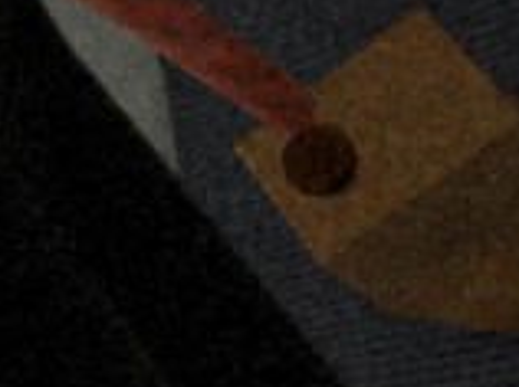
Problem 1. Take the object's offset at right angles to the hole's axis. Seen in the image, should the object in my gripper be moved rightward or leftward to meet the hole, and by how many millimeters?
Leftward, 5.5 mm

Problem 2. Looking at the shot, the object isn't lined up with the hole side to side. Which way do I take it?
Left

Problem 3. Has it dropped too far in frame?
Yes

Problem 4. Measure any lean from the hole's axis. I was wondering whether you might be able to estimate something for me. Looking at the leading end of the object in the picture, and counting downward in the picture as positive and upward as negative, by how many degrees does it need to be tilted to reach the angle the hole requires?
+6°

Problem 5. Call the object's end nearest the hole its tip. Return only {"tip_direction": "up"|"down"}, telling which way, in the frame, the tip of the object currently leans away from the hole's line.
{"tip_direction": "up"}

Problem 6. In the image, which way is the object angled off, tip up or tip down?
Tip up
